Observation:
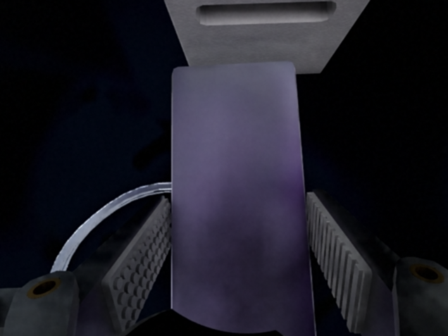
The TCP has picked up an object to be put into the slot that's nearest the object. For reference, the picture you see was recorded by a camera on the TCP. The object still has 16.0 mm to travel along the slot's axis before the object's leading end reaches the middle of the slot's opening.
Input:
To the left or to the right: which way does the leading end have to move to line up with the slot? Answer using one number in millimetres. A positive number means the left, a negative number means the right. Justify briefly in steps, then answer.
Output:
Leading end at (233, 67), slot at (265, 13)
Gap along the axis ≈ 16.0 mm
Pushed straight in, it lands at (232, 37)
Its miss has a component of 34.5 px to the left
Scale that way ≈ 2.04 px/mm
Offset = 34.5 / 2.04 = 16.9 mm
So: -16.9
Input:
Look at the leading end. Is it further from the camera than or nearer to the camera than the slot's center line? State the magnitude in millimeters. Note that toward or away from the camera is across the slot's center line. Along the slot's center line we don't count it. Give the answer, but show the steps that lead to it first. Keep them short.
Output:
Leading end at (233, 67), slot at (265, 13)
Gap along the axis ≈ 16.0 mm
Pushed straight in, it lands at (232, 37)
Its miss has a component of 20.9 px further from the camera
Scale that way ≈ 1.39 px/mm
Offset = 20.9 / 1.39 = 15.0 mm
So: 15.0 mm further
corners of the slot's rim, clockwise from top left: (193, 5), (340, 0), (329, 21), (198, 25)
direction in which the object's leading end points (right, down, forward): [-0.04, -0.99, 0.15]
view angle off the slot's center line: 53°
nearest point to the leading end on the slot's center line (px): (267, 47)
